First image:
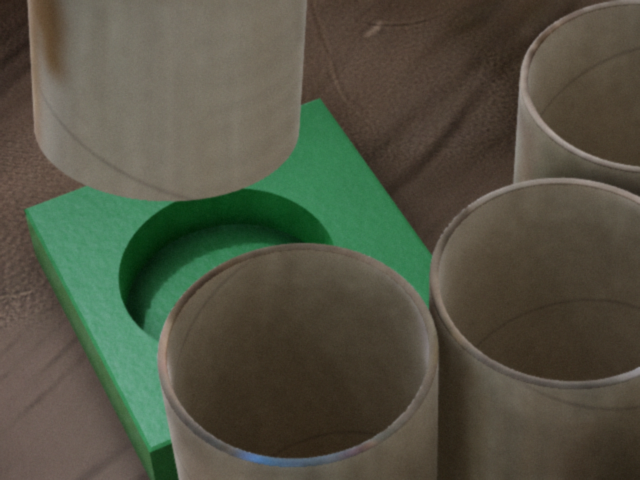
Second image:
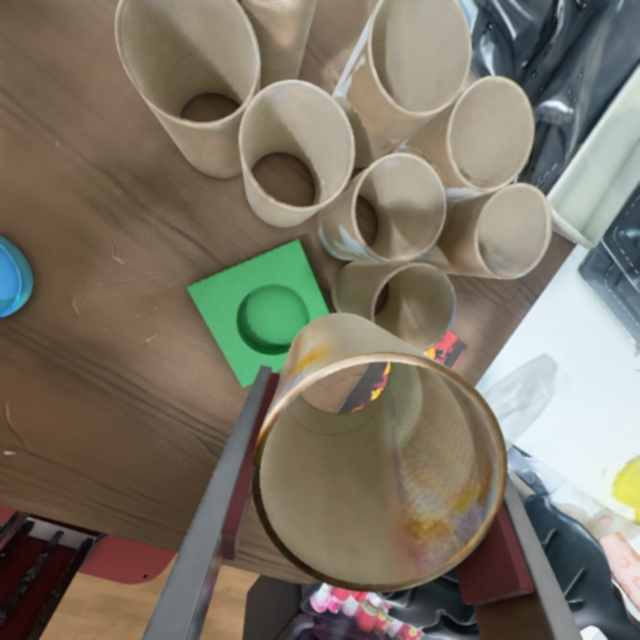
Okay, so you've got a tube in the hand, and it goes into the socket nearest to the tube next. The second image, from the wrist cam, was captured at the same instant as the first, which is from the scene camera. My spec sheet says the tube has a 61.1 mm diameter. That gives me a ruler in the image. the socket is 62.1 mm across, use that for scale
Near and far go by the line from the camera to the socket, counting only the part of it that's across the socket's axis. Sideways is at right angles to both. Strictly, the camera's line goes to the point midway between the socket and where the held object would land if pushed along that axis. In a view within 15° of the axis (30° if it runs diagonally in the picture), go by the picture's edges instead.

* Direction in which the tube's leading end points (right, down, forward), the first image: [-0.06, 0.79, 0.61]
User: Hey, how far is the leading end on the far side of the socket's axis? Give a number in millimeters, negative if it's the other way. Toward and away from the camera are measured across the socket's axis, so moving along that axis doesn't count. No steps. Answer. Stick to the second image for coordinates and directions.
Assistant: 20.7
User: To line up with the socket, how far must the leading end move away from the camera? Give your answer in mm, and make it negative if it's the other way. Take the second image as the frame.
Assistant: -20.7
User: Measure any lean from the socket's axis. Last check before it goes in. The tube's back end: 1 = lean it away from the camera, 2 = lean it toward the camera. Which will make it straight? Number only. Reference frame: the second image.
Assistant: 1
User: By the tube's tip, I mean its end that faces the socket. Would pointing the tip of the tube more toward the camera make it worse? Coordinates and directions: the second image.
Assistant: No
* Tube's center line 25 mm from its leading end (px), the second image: (345, 380)
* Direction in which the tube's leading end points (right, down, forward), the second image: [-0.03, -0.12, 0.99]
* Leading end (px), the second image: (340, 365)
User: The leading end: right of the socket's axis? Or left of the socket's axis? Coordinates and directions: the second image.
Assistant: Right
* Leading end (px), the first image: (167, 122)
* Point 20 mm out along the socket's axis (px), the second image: (275, 326)
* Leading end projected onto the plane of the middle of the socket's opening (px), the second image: (310, 327)
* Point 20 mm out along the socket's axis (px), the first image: (222, 222)
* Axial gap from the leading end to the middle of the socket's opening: 91.6 mm
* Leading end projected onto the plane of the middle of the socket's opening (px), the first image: (203, 359)
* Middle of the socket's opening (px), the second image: (274, 320)
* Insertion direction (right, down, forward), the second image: [-0.22, -0.22, 0.95]
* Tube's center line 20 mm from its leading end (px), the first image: (167, 48)
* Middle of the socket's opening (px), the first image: (228, 269)
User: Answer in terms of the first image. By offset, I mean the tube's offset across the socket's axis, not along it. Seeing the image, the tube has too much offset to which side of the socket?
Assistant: The left
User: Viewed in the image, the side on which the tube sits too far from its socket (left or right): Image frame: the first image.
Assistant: Left
